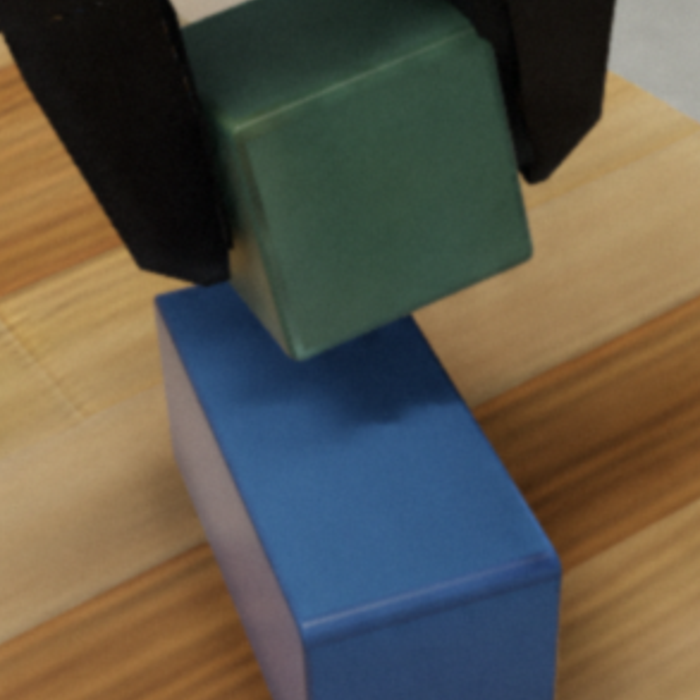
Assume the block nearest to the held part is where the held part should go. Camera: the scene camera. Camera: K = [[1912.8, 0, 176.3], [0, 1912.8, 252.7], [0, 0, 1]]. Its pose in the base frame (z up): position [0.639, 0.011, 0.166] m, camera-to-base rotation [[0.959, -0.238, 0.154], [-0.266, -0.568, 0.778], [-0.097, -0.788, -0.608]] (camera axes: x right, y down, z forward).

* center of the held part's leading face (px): x=364, y=260
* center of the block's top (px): x=337, y=412
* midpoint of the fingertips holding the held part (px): x=343, y=175
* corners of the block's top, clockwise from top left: x=149, y=290, x=367, y=235, x=565, y=560, x=300, y=635
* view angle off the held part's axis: 58°
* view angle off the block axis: 47°
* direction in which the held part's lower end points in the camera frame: [0.26, 0.82, 0.51]
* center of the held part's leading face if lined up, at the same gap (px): x=332, y=333
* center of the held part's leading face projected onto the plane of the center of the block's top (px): x=368, y=337
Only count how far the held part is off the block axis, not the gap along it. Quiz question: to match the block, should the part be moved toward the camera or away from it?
Toward it
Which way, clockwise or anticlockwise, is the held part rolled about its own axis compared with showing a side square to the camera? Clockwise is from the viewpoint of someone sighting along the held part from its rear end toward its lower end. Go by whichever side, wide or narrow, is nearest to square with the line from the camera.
anticlockwise
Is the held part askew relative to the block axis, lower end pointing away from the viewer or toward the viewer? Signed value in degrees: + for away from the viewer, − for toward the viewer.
-6
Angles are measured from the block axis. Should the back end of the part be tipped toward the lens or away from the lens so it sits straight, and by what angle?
Toward the lens, 6°
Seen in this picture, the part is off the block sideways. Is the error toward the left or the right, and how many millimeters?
Toward the right, 4.1 mm
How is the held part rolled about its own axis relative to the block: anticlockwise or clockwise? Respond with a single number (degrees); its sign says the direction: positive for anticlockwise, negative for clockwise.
6
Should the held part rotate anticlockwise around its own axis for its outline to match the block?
no
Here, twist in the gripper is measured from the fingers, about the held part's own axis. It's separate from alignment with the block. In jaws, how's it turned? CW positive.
-7°
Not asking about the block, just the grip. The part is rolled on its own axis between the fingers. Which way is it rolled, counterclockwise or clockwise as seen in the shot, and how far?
Counterclockwise, 7°
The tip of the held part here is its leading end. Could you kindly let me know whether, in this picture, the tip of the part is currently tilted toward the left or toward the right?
The tip is tilted toward the right.
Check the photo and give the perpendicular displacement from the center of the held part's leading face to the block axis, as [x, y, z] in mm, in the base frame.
[-7.8, -11.0, 0.0]
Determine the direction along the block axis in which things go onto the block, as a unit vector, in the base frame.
[0.00, 0.00, -1.00]
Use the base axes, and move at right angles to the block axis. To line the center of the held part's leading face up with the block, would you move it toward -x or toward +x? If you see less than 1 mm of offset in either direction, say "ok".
-x
